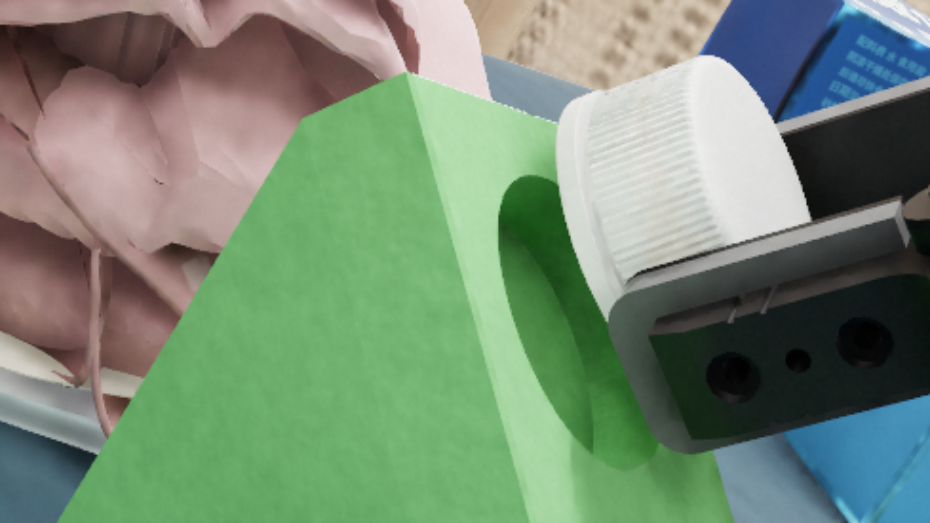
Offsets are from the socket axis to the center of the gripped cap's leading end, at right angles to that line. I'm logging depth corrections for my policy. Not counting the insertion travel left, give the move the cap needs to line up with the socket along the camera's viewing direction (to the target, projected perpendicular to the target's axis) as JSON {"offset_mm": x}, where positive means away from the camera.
{"offset_mm": -10.8}
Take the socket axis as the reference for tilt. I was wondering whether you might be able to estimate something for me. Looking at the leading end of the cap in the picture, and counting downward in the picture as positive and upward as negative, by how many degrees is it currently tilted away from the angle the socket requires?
-2°
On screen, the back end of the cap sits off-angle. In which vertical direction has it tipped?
Down
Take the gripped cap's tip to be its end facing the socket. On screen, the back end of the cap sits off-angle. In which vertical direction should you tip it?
Up
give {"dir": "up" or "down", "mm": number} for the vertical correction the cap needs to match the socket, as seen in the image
{"dir": "down", "mm": 7.6}
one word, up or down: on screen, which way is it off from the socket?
up
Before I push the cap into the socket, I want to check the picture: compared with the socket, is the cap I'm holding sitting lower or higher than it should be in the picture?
higher
